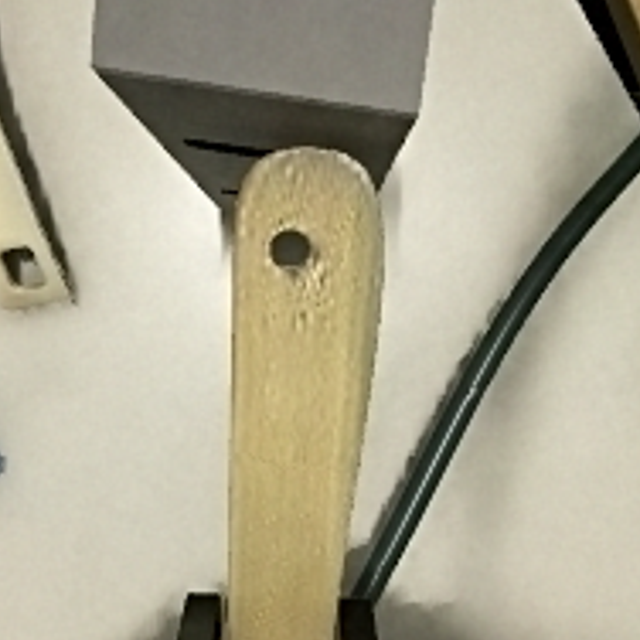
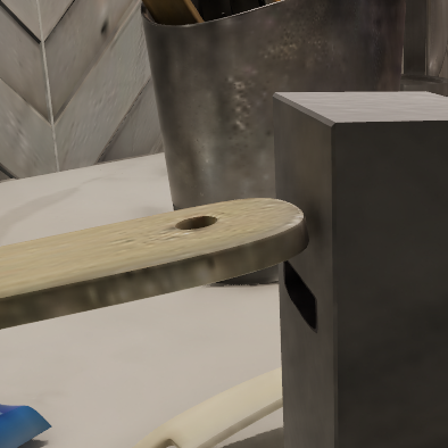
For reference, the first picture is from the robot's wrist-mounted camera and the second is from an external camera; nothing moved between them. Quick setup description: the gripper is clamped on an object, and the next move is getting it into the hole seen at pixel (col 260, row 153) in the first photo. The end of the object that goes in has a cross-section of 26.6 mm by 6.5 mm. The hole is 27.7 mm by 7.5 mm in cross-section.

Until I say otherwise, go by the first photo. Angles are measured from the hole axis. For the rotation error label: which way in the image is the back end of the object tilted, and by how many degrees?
Right, 4.1°
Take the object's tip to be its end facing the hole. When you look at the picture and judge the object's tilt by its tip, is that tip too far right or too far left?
The tip is too far left.
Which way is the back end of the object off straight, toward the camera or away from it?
Away from the camera, by 8.1°.
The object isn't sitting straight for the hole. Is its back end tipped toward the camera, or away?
Away
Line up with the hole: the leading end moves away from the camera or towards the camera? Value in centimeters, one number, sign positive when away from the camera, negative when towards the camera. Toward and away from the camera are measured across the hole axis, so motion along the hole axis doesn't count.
1.89
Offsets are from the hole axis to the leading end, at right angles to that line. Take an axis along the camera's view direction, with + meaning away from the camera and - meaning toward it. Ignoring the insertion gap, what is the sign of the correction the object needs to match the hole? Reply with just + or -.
+
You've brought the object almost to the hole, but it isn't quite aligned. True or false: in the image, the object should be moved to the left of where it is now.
True
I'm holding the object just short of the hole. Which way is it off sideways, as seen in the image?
Right.
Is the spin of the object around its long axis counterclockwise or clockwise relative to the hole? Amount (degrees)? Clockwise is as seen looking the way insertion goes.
Clockwise, 1.8 degrees
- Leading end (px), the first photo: (313, 147)
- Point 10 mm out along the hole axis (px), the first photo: (255, 203)
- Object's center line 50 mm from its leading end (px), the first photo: (300, 414)
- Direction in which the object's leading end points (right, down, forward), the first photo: [0.07, -0.96, -0.28]
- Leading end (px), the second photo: (302, 221)
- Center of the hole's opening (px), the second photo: (299, 293)
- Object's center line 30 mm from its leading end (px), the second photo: (132, 260)
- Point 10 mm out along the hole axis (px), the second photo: (249, 298)
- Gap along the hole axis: 0.16 cm
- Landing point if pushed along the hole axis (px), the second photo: (310, 220)
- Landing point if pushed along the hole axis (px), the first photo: (314, 138)
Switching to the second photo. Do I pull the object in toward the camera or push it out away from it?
Push it out away from the camera, 16.2 mm.
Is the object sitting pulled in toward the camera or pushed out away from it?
Pulled in toward the camera, 16.2 mm.
